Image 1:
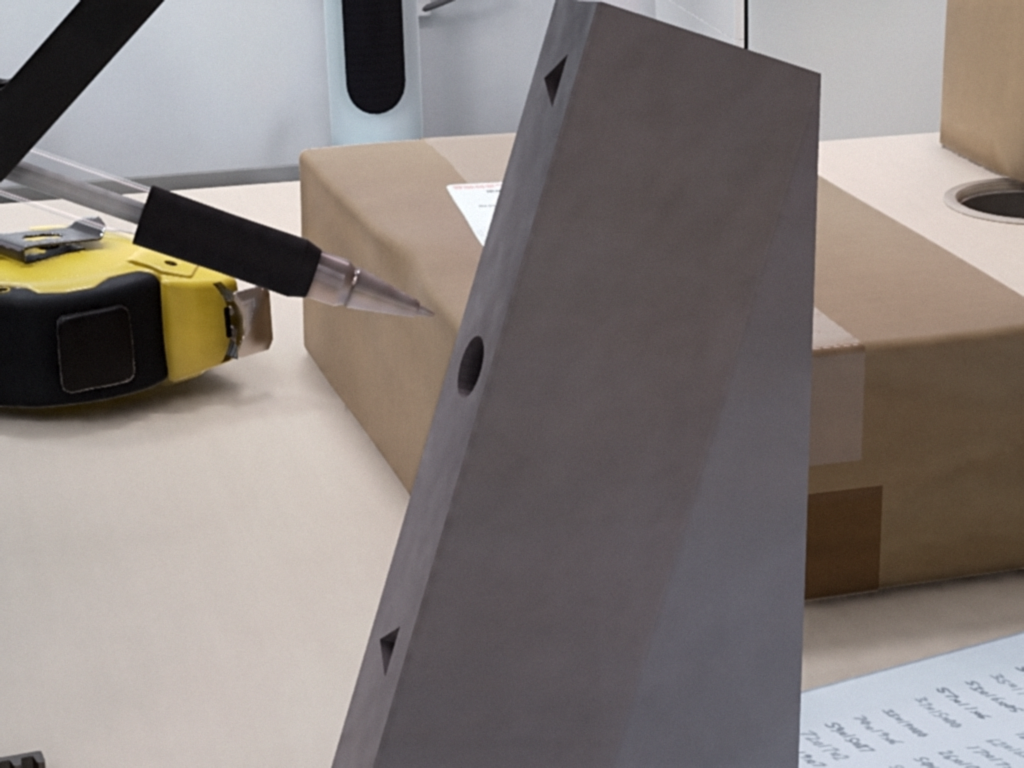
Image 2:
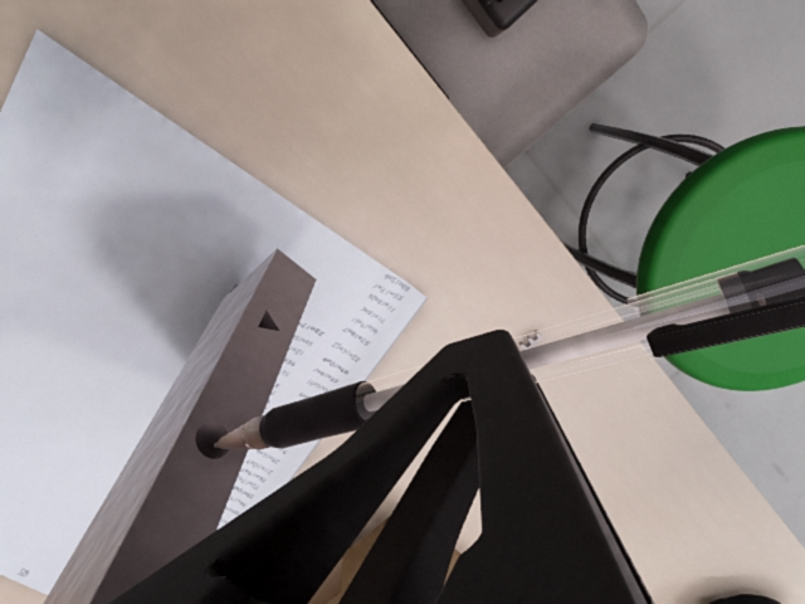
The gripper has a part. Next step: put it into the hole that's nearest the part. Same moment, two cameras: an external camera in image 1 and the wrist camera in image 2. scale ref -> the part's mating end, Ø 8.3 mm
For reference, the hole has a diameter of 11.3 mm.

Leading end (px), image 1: [434, 315]
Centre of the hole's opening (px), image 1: [470, 366]
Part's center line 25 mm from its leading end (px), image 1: [297, 267]
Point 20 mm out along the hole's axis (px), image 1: [365, 339]
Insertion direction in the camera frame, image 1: [0.90, 0.24, 0.36]
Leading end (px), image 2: [214, 445]
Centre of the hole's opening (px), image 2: [213, 440]
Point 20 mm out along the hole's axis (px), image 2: [250, 414]
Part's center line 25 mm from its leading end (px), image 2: [280, 427]
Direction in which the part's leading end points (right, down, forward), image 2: [-0.83, 0.31, 0.47]
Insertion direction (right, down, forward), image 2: [-0.70, 0.49, 0.52]
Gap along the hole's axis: 10.0 mm
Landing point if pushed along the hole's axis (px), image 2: [196, 457]
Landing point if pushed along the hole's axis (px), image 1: [486, 329]
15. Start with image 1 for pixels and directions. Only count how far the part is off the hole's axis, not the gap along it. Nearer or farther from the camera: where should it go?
farther
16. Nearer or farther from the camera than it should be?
nearer
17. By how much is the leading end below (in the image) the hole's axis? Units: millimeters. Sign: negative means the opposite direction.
-7.1
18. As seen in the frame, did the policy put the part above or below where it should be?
Above
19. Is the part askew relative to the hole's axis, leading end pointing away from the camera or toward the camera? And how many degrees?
12° toward
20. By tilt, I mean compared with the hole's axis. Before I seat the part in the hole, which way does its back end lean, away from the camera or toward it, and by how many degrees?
Away from the camera, by 12 degrees.
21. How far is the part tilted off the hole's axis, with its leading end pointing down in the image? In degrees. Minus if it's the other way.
4
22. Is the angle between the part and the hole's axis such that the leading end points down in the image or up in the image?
Down
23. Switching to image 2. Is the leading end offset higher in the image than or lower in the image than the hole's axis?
Lower
